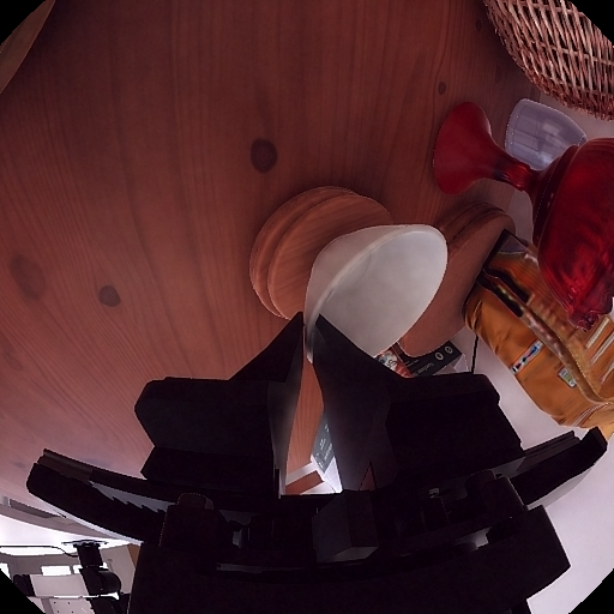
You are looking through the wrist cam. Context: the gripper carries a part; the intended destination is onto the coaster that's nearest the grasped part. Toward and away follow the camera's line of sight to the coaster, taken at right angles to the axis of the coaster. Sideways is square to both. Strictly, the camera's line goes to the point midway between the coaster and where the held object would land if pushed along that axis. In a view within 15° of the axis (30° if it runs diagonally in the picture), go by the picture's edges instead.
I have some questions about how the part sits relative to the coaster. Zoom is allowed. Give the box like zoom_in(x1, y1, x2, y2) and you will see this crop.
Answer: zoom_in(190, 80, 460, 350)
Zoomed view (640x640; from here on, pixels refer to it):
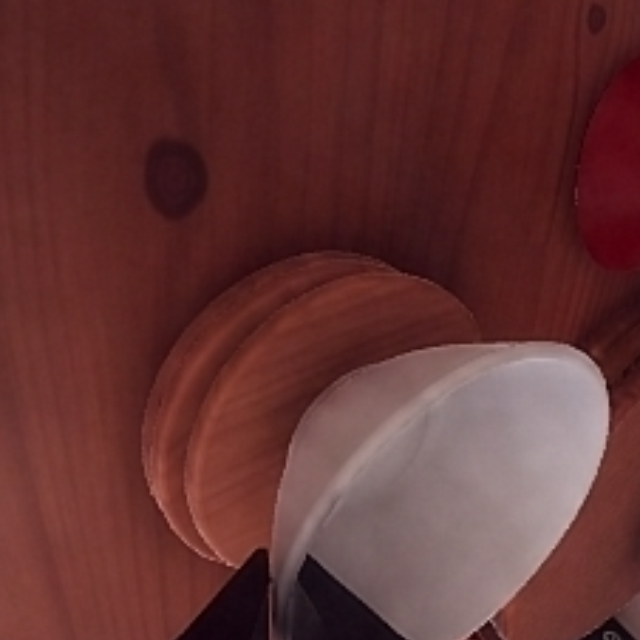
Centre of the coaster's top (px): (358, 447)
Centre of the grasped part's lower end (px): (360, 437)
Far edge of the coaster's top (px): (425, 512)
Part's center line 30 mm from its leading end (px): (440, 515)
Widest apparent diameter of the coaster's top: 350 px
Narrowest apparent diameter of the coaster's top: 231 px
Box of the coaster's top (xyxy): [194, 280, 489, 581]
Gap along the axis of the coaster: 4.3 mm
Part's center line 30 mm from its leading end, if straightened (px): (439, 515)
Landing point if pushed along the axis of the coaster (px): (350, 428)
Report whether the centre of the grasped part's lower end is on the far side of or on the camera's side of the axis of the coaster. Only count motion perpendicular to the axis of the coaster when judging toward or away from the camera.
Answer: Camera's side
